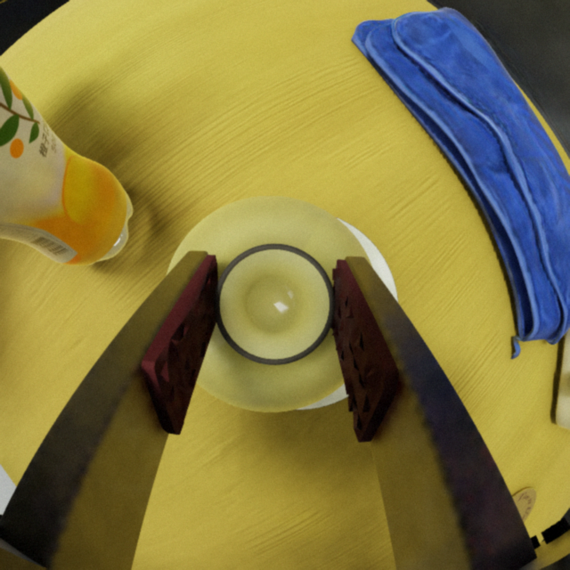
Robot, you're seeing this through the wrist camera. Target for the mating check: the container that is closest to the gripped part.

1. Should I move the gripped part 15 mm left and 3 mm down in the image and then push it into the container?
Not yet. That move goes the wrong way. Move the gripped part 15 mm right and 3 mm down in the image. Then slide it straight in.

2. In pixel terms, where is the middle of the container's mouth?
(304, 310)

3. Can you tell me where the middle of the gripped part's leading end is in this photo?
(271, 303)

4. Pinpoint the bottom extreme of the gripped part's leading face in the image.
(272, 410)

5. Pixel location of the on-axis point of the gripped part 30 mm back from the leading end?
(274, 304)

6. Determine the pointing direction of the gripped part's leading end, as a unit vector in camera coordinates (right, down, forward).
[-0.07, 0.06, 1.00]

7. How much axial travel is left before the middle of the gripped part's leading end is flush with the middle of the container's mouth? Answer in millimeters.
Can't tell exactly from nearly end-on: about 24 to 38 mm. A side view would help.

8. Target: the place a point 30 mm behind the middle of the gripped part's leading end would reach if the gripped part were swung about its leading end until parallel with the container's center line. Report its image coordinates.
(274, 304)

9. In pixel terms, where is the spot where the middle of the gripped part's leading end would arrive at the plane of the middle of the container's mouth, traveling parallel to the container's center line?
(269, 303)

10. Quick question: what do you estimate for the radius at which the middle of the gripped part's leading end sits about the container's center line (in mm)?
15 mm
